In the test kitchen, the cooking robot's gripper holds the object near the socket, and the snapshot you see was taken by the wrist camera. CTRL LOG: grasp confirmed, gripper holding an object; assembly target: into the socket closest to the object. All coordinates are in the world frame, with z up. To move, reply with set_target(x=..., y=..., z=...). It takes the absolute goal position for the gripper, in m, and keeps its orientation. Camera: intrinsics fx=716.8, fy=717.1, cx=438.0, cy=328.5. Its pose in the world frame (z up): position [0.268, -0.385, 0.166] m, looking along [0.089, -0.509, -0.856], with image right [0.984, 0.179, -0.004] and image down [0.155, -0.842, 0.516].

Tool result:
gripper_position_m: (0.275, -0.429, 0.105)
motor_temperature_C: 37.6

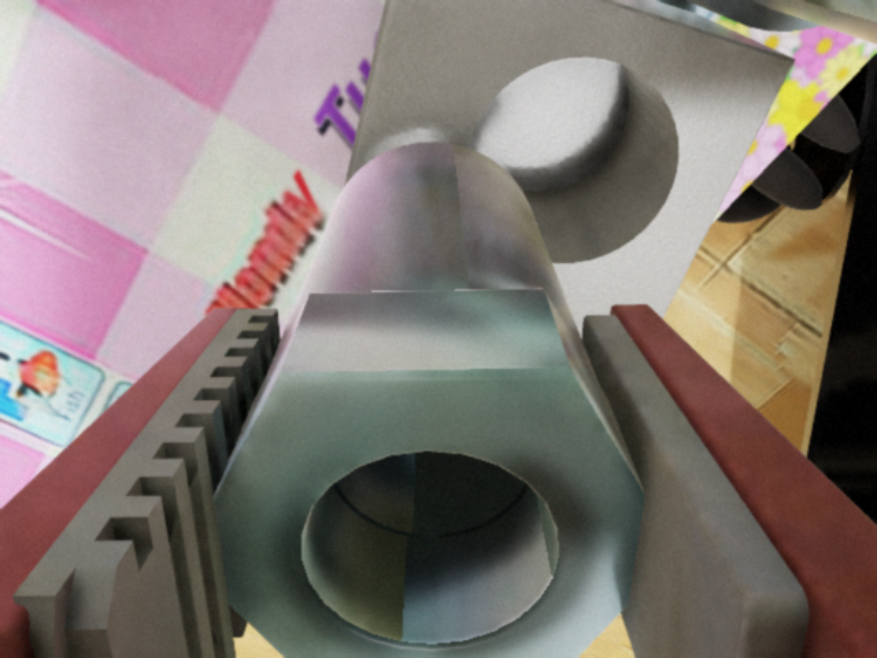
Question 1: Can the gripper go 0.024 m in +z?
set_target(x=0.275, y=-0.429, z=0.129)
